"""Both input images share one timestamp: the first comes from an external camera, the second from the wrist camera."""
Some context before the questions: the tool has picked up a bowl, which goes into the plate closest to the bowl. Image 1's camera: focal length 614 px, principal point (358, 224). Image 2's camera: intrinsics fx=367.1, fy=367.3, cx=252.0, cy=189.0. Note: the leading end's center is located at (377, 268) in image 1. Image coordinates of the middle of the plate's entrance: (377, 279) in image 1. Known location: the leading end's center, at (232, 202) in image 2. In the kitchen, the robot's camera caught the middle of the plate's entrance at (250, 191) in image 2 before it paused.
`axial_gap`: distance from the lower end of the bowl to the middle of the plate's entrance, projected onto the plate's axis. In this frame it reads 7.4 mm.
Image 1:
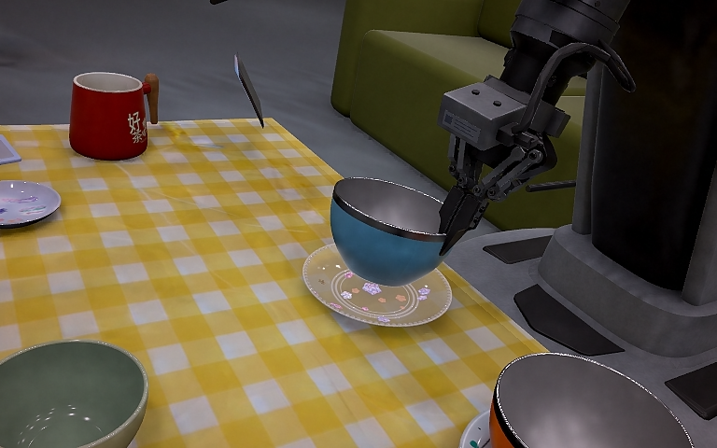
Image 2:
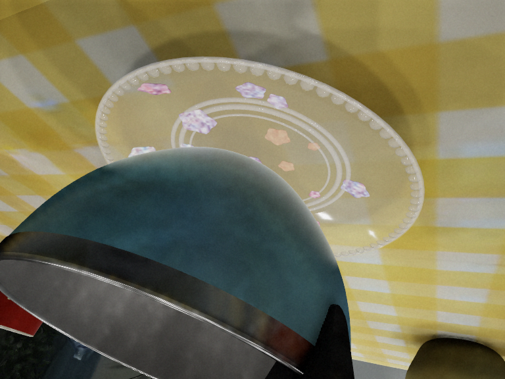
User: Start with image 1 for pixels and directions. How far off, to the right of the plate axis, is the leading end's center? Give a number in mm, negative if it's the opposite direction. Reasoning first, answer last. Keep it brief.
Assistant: Leading end at (377, 268), plate at (377, 279)
Gap along the axis ≈ 7.4 mm
Pushed straight in, it lands at (376, 275)
Its miss has a component of 2.0 px to the left
Scale that way ≈ 1.05 px/mm
Offset = 2.0 / 1.05 = 1.9 mm
Final answer: -1.9
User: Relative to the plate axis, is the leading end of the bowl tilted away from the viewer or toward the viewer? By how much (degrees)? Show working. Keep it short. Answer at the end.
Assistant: If it were straight, the bowl would be seen about 59° from end-on
It's seen about 66° from end-on
Its tail end leans 66 - 59 = 7° away from the viewer, so its leading end points toward the viewer
Final answer: Toward, 7°
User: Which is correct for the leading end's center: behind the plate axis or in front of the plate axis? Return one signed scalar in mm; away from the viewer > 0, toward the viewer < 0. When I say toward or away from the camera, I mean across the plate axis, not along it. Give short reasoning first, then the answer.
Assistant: Image 1: leading end at (377, 268), plate at (377, 279)
Image 2: leading end at (232, 202), plate at (250, 191)
Let g be the gap along the axis, d the offset away from image 1's camera, and s the offset to the right in image 1
s ≈ -1.9 mm
In image 1 it looks 9.6 mm out along the axis: 0.85 g + 0.52 d = 9.6
In image 2 it looks -6.5 mm across the axis (right is positive): -0.99 d + 0.12 s = -6.5
Solving: g = 7.4 mm, d = 6.3 mm
Final answer: +6.3
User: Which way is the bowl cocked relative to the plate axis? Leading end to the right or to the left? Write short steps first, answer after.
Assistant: Leading end at (377, 268)
50 mm back along its center line: (393, 221)
If it were straight, that would be at (388, 222)
The difference has a component of 5.0 px to the right
At about 1.09 px/mm, that's 5.0 / 1.09 = 4.6 mm
Its tail end leans asin(4.6 / 50) = 5° that way, so its leading end points to the left
Final answer: Left
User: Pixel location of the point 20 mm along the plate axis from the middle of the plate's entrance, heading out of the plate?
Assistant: (381, 261)
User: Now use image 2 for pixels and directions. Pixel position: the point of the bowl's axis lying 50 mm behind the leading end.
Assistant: (184, 306)
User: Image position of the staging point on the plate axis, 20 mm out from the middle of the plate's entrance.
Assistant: (238, 230)
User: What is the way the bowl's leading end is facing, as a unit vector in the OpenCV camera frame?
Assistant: [0.32, -0.74, 0.59]
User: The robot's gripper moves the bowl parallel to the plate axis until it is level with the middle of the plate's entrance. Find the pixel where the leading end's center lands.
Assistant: (236, 188)
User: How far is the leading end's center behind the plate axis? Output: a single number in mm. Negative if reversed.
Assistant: +1.3
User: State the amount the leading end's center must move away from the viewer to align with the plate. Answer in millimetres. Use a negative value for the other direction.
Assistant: -1.3
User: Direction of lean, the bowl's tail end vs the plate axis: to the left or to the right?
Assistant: Left
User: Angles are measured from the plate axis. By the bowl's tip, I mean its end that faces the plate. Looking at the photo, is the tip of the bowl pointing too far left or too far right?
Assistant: It's pointing too far right.
